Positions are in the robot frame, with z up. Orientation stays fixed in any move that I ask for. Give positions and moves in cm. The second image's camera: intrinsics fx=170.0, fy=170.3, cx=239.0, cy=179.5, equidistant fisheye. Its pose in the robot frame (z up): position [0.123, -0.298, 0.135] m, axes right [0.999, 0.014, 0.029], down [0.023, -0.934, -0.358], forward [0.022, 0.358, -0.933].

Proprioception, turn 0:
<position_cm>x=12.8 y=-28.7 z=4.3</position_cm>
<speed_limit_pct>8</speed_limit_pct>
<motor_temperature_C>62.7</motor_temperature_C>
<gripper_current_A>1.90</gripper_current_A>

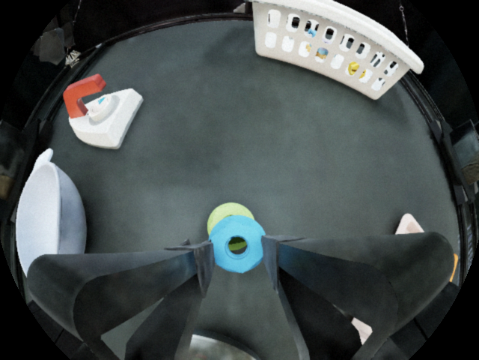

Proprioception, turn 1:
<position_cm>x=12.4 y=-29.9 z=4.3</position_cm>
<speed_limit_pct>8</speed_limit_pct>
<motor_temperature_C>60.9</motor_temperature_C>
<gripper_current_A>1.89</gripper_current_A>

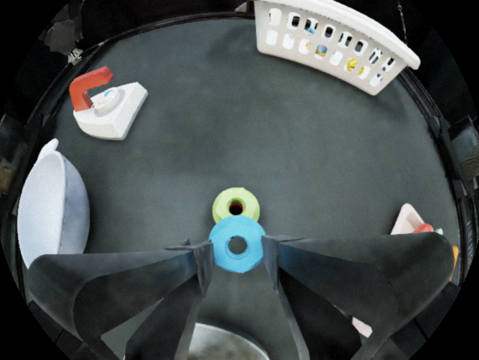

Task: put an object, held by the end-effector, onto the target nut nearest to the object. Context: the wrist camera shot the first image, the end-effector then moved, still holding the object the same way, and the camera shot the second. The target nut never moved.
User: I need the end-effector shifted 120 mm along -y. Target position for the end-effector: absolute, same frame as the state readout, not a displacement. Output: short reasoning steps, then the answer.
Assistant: Now at x=12.4 y=-29.9 z=4.3
Move by x=0.0 y=-12.0 z=0.0
x: 12.4 + 0.0 = 12.4
y: -29.9 - 12.0 = -41.9
z: 4.3 + 0.0 = 4.3
Answer: x=12.4 y=-41.9 z=4.3
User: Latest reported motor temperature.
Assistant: 60.9 C
